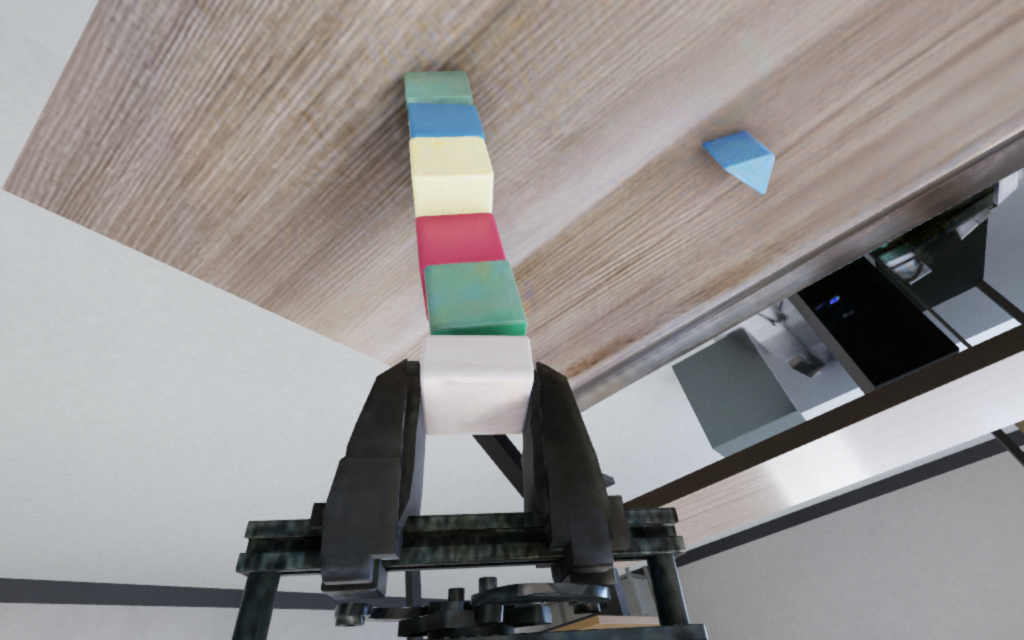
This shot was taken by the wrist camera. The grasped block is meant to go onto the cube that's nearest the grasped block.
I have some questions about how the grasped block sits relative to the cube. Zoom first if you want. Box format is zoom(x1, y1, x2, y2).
zoom(340, 260, 570, 490)
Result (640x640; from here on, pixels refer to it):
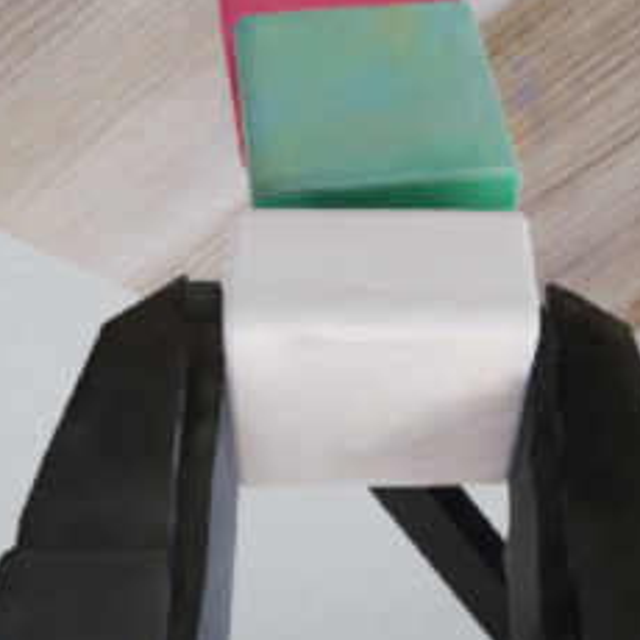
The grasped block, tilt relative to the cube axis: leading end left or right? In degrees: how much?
right, 6 degrees
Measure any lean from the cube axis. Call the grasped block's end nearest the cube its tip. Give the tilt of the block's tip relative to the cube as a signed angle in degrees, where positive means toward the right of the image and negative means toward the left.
+6°
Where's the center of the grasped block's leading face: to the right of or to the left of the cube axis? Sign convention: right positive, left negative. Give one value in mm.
-1.8
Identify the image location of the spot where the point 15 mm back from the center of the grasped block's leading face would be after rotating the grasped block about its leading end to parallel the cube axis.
(394, 414)
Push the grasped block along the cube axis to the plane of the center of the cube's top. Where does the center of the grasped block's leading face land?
(366, 237)
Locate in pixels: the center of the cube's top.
(388, 269)
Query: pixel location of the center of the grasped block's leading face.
(375, 293)
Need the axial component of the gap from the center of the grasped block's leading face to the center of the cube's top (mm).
7.8 mm
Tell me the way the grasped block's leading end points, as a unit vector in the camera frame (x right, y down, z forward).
[-0.06, -0.74, 0.66]
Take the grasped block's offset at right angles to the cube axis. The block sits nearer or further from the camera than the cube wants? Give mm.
Nearer, 6.4 mm.
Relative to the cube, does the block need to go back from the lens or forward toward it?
Back from the lens, 6.4 mm.
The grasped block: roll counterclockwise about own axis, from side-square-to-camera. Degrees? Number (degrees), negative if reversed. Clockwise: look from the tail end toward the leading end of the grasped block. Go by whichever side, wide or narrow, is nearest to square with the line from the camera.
-2
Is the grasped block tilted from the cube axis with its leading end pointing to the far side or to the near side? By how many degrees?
0 degrees
